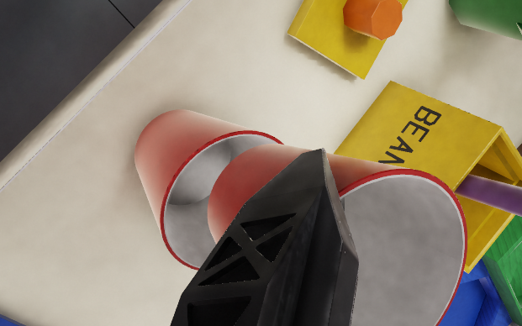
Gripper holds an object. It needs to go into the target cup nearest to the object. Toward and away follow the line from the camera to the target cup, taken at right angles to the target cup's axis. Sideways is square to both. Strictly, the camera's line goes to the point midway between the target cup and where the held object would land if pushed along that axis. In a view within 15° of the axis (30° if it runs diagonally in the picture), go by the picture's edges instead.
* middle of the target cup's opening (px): (234, 205)
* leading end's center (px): (263, 202)
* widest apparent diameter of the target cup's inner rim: 147 px
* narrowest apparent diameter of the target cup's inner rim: 112 px
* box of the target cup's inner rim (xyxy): [165, 136, 295, 267]
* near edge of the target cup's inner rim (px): (187, 164)
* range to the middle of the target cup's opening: 19.9 cm
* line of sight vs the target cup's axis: 41°
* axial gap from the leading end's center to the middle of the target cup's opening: 29.6 mm
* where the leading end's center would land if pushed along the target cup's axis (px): (216, 162)
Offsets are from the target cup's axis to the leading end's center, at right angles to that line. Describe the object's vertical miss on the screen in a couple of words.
Too far up
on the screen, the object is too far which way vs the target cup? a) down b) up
b
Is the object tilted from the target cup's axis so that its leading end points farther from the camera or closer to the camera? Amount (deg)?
farther, 6°
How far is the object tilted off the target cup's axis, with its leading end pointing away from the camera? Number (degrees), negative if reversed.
6
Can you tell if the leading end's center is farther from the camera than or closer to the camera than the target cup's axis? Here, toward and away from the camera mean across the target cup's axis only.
closer
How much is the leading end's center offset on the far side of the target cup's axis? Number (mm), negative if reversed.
-17.7
